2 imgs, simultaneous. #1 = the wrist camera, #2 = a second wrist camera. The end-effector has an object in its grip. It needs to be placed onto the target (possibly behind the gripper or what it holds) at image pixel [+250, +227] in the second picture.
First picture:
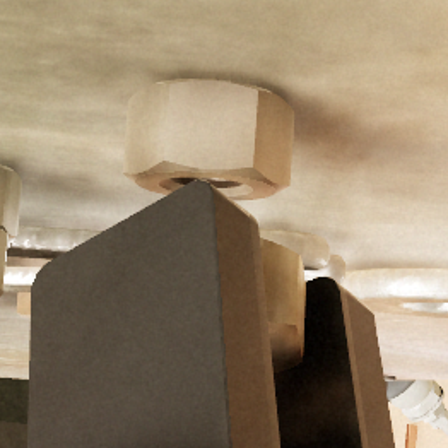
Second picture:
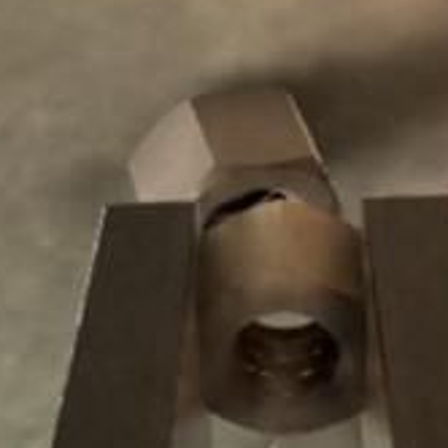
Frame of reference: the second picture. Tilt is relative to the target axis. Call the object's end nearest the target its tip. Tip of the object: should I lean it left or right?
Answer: Left.
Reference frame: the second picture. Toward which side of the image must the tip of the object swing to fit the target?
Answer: Left
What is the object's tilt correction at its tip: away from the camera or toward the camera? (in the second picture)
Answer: The tip needs 18° toward the camera.
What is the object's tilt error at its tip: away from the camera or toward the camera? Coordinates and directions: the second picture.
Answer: The tip is off by 18° away from the camera.
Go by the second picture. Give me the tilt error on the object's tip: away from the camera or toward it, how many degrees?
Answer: Away from the camera, 18°
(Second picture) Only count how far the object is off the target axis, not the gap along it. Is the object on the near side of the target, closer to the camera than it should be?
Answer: Yes
